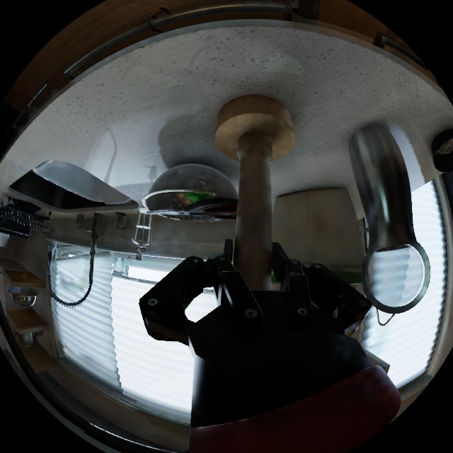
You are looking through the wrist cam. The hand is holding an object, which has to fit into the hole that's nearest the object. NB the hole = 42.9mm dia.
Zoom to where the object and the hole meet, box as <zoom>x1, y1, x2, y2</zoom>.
<zoom>130, 130, 320, 320</zoom>
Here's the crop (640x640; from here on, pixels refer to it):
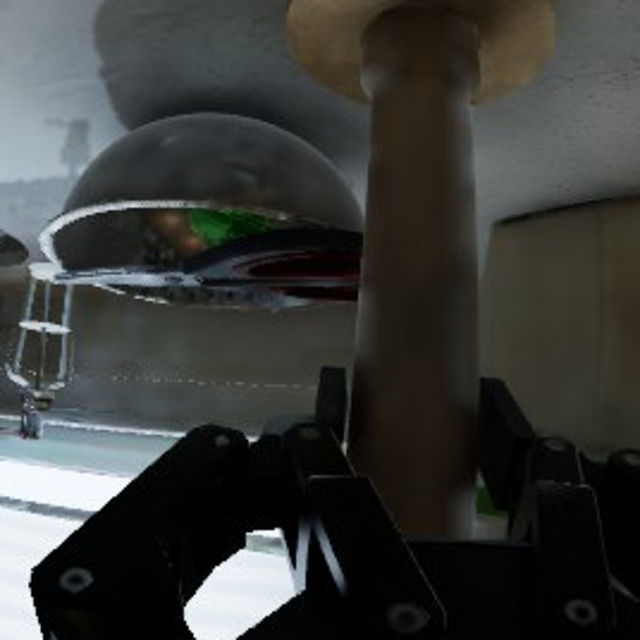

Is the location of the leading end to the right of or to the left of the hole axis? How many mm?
0.4 mm left

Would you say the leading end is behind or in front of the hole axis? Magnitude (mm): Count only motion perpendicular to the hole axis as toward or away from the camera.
2.9 mm in front

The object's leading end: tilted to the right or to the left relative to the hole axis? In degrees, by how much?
1° right

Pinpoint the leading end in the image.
(420, 41)

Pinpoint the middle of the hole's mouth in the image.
(421, 41)

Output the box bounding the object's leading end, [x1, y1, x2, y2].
[363, 4, 476, 73]

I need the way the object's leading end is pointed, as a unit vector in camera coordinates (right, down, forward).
[0.07, -0.97, 0.22]

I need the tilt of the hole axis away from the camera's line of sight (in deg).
51

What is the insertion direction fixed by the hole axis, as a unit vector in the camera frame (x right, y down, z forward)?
[0.05, -0.98, 0.21]

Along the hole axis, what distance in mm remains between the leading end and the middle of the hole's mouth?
2.0 mm

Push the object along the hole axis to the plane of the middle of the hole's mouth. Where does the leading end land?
(420, 37)

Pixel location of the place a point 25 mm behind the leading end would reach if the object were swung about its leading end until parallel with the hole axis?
(422, 98)
